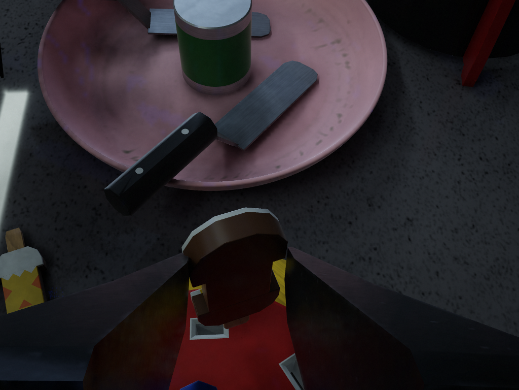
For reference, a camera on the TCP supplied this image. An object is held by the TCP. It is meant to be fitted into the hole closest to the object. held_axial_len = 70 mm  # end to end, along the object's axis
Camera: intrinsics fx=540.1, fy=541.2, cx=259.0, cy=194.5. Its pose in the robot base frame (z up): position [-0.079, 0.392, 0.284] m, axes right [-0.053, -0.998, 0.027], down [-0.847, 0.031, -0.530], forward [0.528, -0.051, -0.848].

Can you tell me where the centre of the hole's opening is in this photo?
(209, 327)

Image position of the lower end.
(235, 324)

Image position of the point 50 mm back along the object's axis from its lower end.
(235, 261)

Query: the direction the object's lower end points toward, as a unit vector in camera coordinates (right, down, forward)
[-0.04, 0.54, 0.84]

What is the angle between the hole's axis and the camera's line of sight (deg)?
19 deg

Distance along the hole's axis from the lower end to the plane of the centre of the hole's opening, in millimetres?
9.2 mm

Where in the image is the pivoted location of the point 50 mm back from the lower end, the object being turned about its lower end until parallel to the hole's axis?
(233, 263)

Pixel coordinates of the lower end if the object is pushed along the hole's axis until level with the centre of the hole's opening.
(235, 332)

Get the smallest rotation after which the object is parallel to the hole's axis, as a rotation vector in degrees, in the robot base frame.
[-1, -1, 0]

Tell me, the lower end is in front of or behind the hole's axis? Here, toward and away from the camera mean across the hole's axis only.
In front

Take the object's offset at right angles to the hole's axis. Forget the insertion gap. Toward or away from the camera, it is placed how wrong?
Too much toward the camera

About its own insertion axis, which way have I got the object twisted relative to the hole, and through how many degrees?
Counterclockwise, through 17 degrees.

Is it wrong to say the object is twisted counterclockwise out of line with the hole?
No

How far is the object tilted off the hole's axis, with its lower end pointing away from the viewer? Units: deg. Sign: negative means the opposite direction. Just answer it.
-1

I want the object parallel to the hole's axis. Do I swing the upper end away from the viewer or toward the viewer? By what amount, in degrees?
Toward, 1 deg

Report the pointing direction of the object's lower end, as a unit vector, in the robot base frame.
[-0.01, 0.01, -1.00]

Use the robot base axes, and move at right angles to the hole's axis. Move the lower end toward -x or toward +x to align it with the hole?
+x

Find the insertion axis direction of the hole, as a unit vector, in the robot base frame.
[0.00, 0.00, -1.00]

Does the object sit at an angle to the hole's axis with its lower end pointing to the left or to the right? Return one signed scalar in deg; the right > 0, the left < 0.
-1

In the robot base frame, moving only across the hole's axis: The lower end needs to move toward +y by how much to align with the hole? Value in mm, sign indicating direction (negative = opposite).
9.6

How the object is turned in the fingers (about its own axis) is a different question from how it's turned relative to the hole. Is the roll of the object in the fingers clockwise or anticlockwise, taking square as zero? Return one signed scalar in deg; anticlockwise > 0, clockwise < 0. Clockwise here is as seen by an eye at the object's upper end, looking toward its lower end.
20

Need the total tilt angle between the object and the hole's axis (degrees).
1 deg
